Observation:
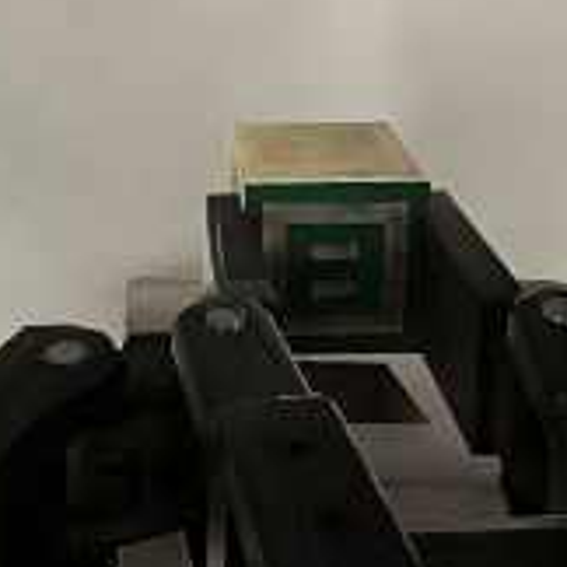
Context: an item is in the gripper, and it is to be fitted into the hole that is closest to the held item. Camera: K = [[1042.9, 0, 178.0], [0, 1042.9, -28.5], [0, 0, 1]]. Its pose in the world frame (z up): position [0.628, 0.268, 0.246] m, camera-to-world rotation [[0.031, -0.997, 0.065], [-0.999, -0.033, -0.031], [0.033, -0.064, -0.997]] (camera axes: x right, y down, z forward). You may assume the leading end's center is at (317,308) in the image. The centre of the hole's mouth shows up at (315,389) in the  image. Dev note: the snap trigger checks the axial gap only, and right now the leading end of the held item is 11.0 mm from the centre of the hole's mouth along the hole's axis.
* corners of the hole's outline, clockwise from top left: (217,358), (386,362), (432,424), (231,420)
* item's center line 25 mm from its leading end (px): (321,167)
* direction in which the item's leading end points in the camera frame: [0.00, 0.98, 0.20]
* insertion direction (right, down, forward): [-0.03, 1.00, -0.06]
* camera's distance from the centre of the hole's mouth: 18.1 cm
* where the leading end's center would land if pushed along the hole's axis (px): (315,375)
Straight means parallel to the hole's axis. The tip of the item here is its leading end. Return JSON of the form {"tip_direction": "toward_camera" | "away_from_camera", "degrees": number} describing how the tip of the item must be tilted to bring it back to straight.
{"tip_direction": "toward_camera", "degrees": 15}
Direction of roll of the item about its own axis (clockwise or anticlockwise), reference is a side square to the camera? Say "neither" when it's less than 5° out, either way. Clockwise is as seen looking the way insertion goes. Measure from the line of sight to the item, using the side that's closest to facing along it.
anticlockwise
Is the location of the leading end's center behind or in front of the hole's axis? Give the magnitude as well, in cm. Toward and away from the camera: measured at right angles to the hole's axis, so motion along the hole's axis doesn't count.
behind, 0.69 cm
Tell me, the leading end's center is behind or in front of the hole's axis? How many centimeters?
behind, 0.69 cm
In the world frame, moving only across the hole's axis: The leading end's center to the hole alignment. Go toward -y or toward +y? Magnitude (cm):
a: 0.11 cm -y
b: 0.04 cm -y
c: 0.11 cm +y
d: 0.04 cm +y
c
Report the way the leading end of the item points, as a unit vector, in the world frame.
[-0.96, -0.04, -0.26]
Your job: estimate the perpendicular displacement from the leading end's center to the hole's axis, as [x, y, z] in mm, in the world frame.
[0.0, 1.1, 6.8]
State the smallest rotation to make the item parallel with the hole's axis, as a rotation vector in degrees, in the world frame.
[0, 15, -2]
